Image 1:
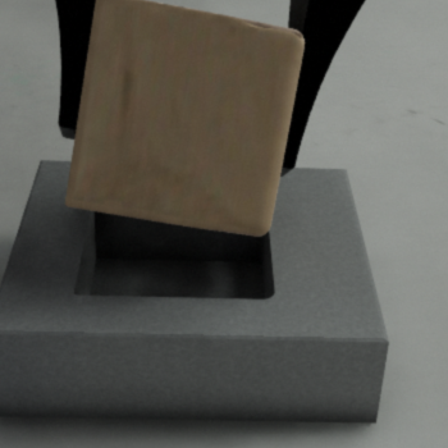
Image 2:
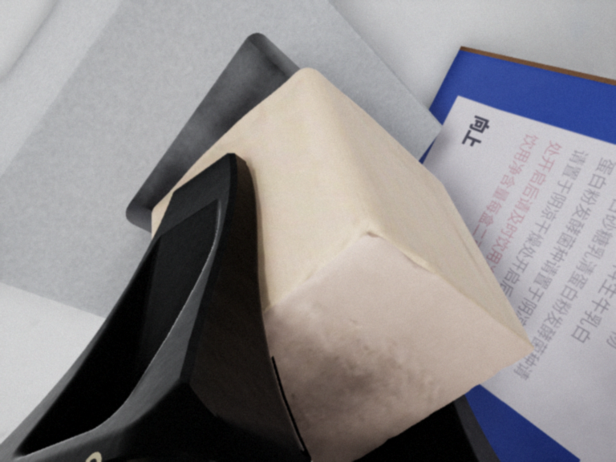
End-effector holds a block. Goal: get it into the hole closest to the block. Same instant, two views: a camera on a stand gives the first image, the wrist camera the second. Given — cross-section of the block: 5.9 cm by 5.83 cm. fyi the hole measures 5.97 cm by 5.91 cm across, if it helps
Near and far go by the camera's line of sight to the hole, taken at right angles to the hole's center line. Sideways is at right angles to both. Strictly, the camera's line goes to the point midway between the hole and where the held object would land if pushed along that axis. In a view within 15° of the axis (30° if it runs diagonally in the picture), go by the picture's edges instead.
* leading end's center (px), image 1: (167, 210)
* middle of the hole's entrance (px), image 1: (177, 244)
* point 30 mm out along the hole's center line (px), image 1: (178, 160)
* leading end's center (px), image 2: (300, 195)
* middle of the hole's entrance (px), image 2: (262, 175)
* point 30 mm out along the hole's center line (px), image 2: (322, 222)
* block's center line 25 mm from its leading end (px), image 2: (318, 258)
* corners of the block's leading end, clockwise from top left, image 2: (144, 208), (305, 54), (442, 182), (296, 296)
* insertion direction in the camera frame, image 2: [-0.55, -0.45, 0.70]
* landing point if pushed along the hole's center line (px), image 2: (274, 175)
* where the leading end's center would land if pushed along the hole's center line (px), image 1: (166, 247)
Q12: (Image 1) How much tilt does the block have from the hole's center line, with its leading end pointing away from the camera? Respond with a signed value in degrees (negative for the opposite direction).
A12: -22
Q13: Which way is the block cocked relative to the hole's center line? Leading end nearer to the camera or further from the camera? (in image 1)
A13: nearer
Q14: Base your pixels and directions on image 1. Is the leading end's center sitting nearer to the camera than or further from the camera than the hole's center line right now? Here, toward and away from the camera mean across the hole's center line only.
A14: nearer
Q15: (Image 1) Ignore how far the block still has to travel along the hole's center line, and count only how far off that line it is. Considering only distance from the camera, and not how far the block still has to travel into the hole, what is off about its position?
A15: It is too close to the camera
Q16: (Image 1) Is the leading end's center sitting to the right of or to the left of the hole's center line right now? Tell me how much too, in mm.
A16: 3.5 mm left
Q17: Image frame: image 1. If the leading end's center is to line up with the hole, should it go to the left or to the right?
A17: right
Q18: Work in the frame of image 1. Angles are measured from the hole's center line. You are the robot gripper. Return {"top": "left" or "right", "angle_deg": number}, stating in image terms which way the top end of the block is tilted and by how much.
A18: {"top": "right", "angle_deg": 9}
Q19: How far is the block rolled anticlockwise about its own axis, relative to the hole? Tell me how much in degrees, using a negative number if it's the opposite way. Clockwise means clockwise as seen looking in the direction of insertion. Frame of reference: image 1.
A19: 1
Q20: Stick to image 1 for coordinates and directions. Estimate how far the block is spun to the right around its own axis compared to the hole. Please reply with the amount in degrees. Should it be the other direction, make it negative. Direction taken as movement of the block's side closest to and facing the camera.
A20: 1
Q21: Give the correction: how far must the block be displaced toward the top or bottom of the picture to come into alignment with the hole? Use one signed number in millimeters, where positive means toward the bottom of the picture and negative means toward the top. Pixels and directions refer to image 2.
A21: +2.1 mm
